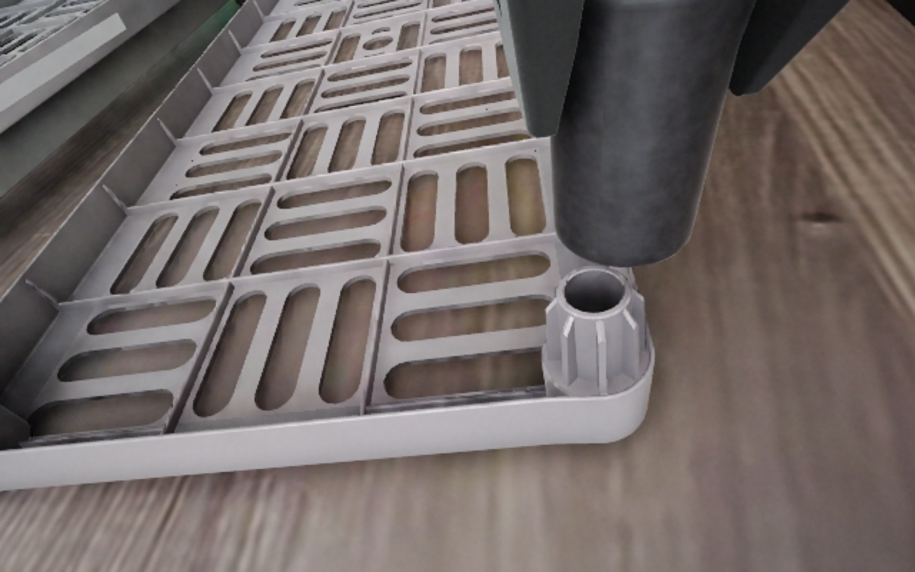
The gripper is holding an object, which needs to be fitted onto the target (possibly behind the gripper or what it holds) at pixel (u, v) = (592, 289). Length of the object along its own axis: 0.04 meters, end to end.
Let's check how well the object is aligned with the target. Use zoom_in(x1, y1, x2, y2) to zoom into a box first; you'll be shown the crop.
zoom_in(400, 0, 890, 490)
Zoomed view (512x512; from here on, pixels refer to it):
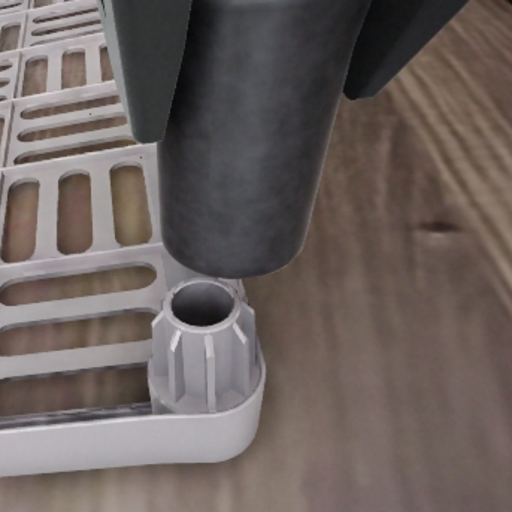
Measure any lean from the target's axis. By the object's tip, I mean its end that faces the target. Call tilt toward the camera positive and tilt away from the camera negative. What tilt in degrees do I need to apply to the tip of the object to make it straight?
-5.8°
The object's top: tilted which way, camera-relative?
Away from the camera.
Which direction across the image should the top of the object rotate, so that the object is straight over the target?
Left
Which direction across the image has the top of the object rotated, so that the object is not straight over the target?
Right
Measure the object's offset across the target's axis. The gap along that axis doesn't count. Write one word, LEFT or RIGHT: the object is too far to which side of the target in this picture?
RIGHT
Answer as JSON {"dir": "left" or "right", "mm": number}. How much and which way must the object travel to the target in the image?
{"dir": "left", "mm": 5}
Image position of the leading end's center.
[230, 240]
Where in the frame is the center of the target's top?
[200, 302]
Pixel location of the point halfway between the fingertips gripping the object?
[241, 96]
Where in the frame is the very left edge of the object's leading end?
[160, 239]
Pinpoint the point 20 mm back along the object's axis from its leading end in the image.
[240, 124]
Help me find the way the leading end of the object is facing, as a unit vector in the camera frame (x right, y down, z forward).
[0.12, 0.76, 0.64]
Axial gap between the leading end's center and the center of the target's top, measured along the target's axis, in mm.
15 mm
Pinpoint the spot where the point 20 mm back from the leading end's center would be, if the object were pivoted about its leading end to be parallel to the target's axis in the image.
[231, 132]
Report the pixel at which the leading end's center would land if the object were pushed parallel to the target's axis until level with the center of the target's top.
[229, 302]
